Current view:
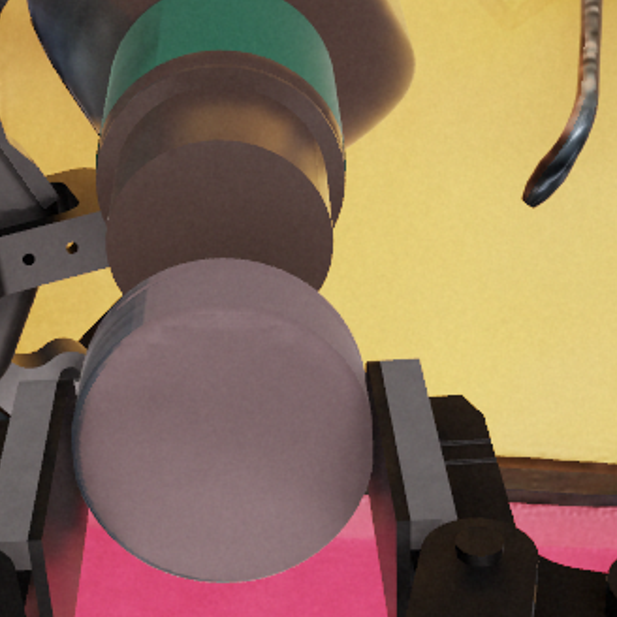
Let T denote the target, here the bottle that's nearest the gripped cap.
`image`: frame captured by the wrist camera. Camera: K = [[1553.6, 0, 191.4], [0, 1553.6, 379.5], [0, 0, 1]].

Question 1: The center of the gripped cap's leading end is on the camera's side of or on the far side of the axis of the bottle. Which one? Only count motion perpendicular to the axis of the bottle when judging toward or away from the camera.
far side

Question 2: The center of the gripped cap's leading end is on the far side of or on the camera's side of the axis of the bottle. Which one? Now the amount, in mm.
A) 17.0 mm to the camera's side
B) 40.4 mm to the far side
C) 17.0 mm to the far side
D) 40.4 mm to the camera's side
C

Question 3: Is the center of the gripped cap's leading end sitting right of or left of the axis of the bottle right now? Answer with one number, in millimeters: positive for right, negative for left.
+0.4

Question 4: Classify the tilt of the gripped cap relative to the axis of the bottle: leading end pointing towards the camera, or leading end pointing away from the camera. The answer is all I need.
away

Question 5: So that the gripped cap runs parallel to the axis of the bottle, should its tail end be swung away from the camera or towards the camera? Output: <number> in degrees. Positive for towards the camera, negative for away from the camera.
-10
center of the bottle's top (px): (219, 246)
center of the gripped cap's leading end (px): (223, 393)
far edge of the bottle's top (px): (219, 345)
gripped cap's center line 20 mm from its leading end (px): (222, 453)
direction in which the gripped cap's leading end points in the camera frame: [0.02, -0.37, 0.93]
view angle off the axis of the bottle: 27°
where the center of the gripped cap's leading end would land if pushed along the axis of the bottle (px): (222, 351)
